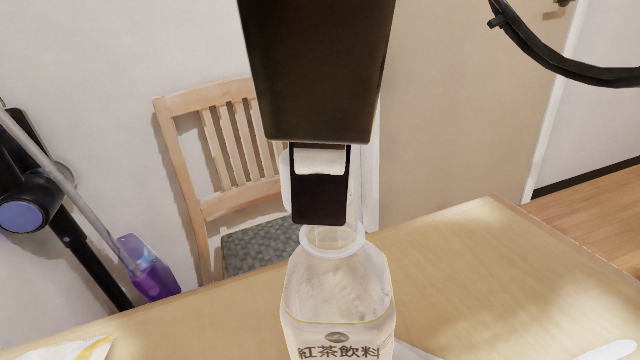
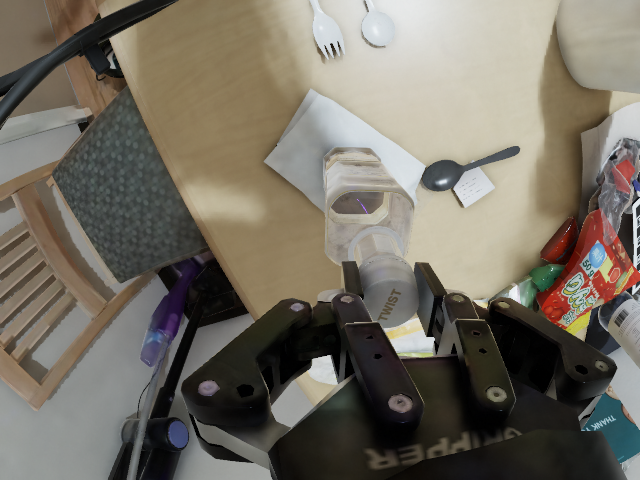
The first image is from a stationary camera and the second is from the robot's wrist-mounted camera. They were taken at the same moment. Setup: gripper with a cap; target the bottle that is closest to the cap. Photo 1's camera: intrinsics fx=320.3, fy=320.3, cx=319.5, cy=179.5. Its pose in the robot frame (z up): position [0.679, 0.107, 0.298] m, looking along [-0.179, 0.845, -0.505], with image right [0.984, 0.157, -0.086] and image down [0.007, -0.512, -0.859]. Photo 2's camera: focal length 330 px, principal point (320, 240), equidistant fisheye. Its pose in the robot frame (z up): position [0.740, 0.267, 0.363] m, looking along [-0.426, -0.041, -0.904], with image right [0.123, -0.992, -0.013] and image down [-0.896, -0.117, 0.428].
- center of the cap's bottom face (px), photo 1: (318, 196)
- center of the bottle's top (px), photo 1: (328, 198)
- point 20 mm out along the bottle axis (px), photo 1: (325, 159)
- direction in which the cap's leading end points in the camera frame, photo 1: [0.10, 0.87, 0.49]
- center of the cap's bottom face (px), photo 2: (383, 280)
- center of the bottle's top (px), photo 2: (381, 271)
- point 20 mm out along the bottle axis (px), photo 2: (387, 292)
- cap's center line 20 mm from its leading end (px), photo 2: (389, 304)
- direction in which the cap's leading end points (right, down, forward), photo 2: [0.03, -0.44, 0.90]
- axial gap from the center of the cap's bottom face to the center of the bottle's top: 2 mm
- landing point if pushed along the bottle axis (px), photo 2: (383, 278)
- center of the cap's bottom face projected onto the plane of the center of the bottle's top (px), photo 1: (318, 200)
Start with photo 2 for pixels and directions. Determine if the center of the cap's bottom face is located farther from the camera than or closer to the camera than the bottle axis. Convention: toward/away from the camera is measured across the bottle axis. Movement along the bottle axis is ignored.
farther
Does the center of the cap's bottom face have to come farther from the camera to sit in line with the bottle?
no
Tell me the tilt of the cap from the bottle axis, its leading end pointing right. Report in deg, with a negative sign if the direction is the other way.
1
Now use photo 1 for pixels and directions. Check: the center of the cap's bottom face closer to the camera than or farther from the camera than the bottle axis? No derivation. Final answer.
closer
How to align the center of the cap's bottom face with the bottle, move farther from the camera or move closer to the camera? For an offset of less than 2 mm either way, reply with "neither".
neither
